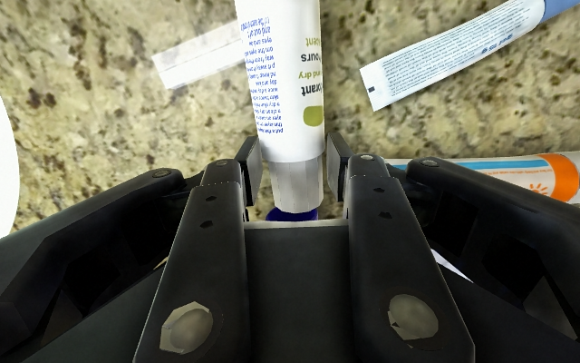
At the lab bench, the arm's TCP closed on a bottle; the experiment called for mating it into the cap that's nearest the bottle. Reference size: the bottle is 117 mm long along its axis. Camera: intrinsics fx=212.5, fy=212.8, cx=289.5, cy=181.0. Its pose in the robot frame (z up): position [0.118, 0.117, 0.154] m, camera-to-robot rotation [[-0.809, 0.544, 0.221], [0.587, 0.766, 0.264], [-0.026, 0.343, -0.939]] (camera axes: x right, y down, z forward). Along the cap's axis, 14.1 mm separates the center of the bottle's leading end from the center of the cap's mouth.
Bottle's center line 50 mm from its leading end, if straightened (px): (289, 120)
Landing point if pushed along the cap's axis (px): (300, 217)
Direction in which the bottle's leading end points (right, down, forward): [0.11, 0.88, 0.47]

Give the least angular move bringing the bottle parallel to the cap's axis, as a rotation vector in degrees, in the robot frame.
[8, -4, 1]

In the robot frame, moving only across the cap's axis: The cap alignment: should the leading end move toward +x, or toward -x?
+x
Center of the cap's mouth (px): (291, 213)
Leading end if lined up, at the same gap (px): (289, 195)
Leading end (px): (298, 198)

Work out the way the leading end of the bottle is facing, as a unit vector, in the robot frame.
[0.49, 0.86, -0.14]

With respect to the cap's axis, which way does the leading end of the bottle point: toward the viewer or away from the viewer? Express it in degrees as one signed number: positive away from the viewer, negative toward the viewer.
9

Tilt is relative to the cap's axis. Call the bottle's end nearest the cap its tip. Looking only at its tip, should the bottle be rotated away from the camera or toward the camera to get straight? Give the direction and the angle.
Toward the camera, 9°

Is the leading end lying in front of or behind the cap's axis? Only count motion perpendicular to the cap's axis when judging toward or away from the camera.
In front
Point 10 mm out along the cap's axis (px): (289, 201)
